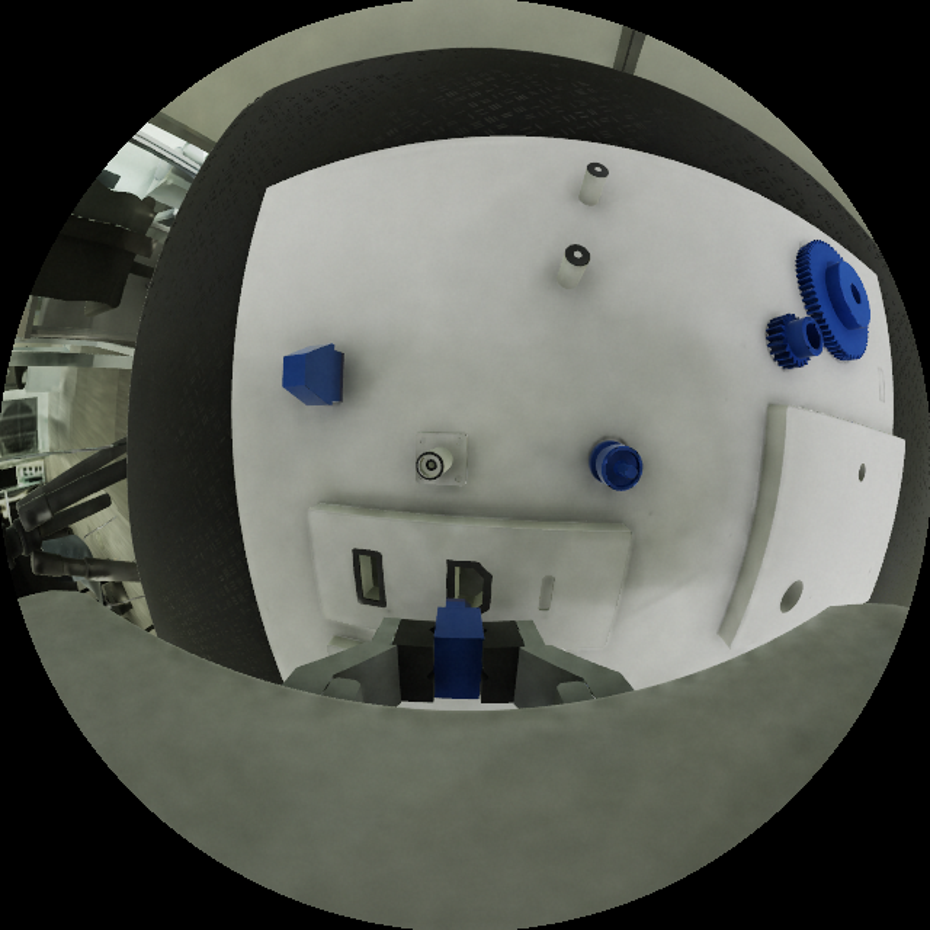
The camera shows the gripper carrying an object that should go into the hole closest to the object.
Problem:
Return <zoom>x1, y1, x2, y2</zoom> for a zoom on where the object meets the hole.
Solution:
<zoom>360, 530, 550, 720</zoom>
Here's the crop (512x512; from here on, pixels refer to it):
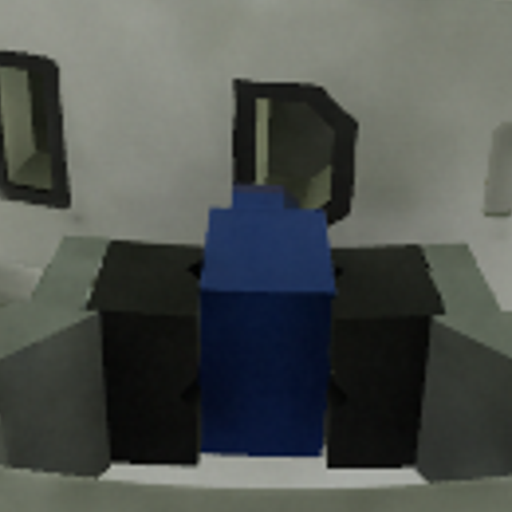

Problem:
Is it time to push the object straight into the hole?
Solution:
Not yet. Swing the object's back end 8 degrees to the left and 7 degrees further from the camera, pivoting on its leading end. Shift the object 0.9 mm to the right and 4.7 mm nearer to the camera. Then guide it straight in.
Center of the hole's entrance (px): (292, 164)
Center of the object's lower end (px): (264, 244)
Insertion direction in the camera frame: [0.14, -0.15, 0.98]
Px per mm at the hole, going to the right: 7.8
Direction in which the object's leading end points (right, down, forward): [-0.02, -0.05, 1.00]
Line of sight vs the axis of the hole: 32 degrees
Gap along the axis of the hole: 12.1 mm
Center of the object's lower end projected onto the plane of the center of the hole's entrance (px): (278, 191)
